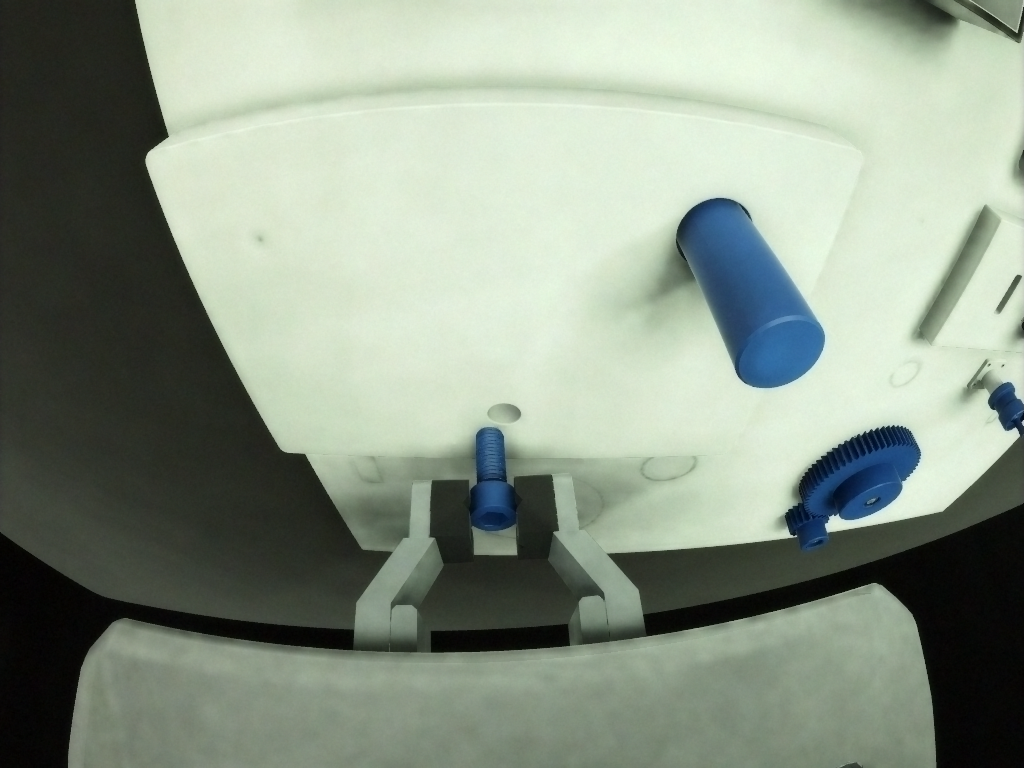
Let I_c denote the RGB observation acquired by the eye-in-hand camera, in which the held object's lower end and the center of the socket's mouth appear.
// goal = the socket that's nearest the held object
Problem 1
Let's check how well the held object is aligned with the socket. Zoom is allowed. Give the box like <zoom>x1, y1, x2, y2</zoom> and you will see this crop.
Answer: <zoom>380, 370, 580, 570</zoom>
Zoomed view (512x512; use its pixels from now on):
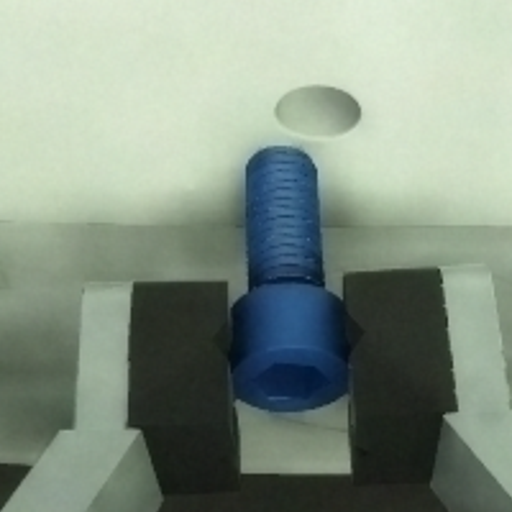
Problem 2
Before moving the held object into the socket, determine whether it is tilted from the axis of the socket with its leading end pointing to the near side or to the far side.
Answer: Far side
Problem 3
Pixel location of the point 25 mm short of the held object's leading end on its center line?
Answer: (292, 356)
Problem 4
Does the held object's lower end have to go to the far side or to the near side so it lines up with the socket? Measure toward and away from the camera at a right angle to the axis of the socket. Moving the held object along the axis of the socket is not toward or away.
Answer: Near side
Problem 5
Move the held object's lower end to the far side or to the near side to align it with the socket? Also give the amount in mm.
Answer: Near side, 8.7 mm
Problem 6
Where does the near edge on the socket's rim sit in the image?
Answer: (319, 87)
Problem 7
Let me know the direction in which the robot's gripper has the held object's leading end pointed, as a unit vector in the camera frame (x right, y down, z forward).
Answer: [-0.07, -0.68, 0.73]
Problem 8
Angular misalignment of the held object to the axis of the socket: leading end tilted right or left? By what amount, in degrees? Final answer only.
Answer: Left, 4.1 degrees
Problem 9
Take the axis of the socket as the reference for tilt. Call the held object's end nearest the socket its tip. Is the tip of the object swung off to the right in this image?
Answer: No.
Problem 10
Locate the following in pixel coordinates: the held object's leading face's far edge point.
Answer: (281, 192)
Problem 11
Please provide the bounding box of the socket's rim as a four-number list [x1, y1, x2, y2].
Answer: [276, 88, 359, 140]
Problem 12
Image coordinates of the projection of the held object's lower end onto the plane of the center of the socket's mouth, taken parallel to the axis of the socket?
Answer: (281, 161)
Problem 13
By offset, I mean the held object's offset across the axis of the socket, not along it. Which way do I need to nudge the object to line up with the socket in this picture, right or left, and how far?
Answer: Right, 3.9 mm
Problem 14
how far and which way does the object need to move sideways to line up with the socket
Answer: 3.9 mm right
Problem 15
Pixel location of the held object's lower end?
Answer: (281, 169)
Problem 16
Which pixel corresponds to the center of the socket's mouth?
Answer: (317, 114)
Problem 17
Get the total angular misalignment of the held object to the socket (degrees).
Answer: 6.2 degrees
